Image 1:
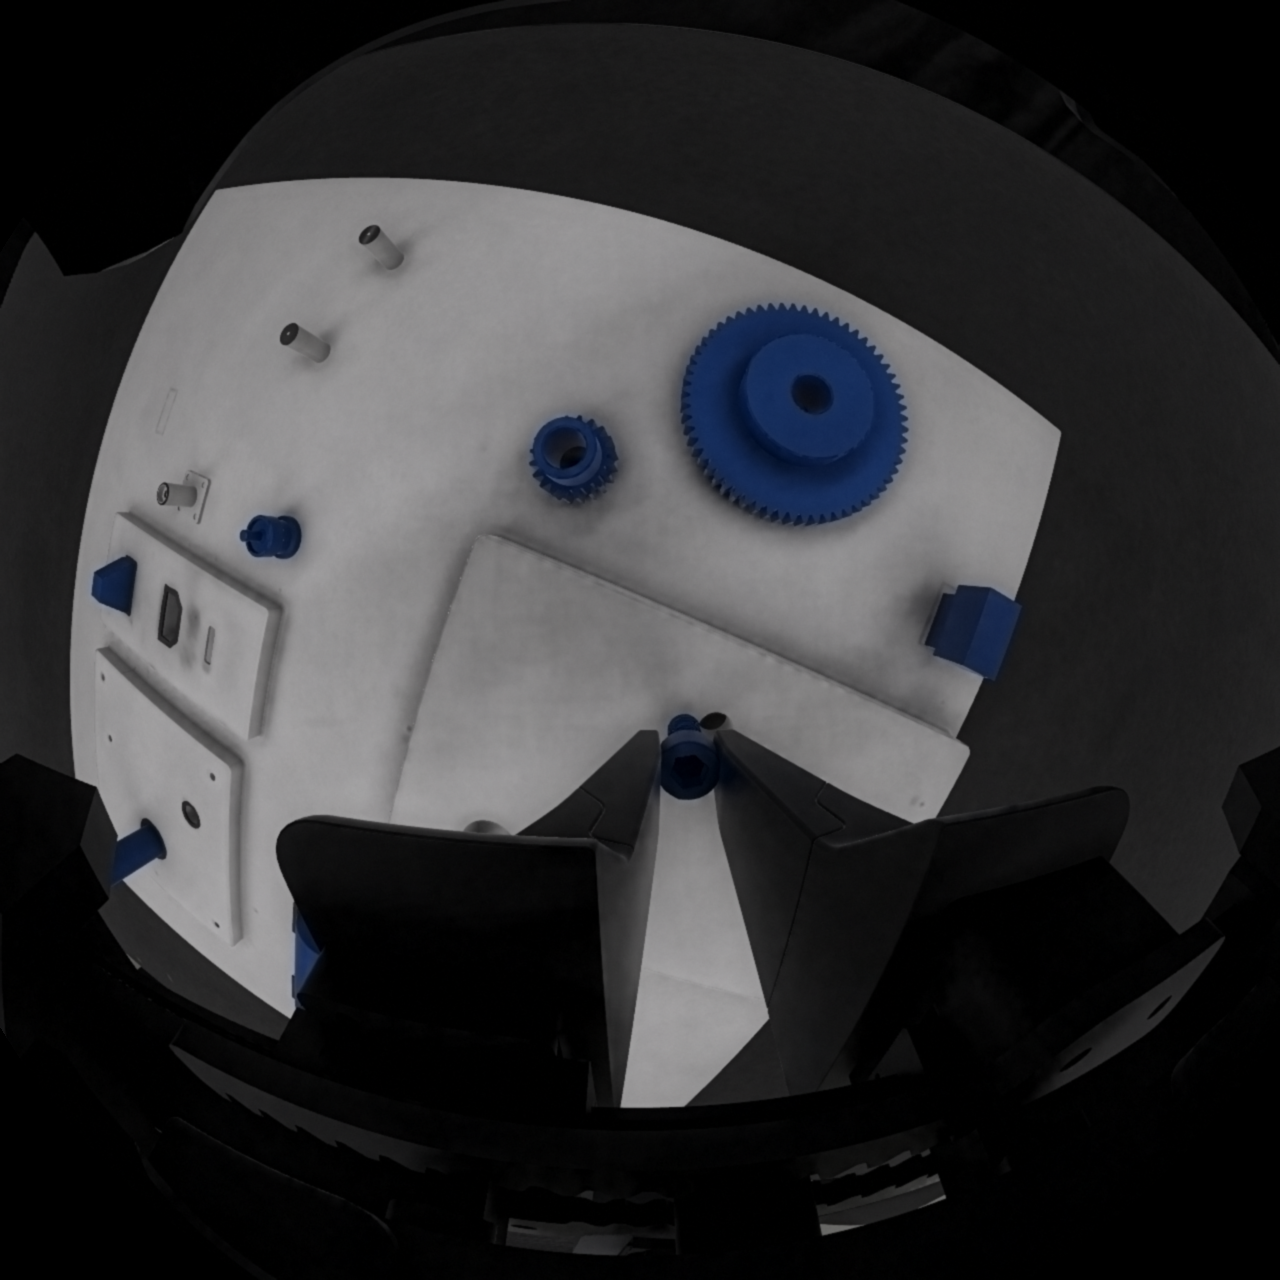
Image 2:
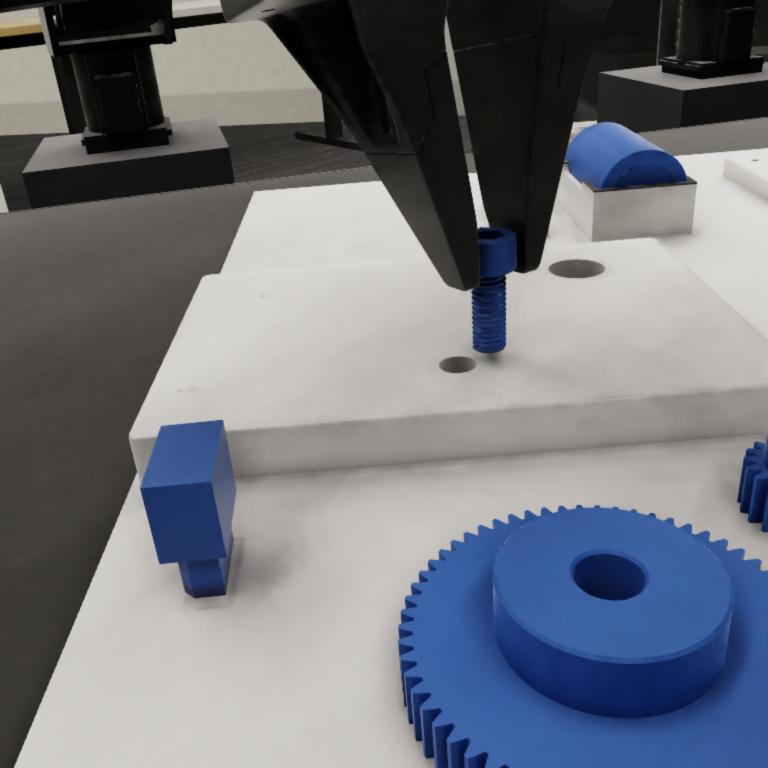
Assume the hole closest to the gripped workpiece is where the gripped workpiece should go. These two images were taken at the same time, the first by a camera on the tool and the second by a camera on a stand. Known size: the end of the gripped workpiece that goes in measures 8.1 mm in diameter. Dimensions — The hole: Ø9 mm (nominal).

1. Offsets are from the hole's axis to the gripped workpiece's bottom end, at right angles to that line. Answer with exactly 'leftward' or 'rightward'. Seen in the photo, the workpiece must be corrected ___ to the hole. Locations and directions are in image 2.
leftward
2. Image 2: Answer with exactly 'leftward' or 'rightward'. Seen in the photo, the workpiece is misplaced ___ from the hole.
rightward
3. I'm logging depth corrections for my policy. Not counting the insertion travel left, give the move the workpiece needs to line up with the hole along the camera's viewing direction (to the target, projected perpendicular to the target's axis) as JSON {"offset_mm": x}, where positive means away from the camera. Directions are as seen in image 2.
{"offset_mm": -3.2}
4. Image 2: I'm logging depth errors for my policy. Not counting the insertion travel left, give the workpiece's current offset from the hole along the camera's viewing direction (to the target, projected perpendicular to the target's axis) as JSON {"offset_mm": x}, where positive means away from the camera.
{"offset_mm": 3.2}
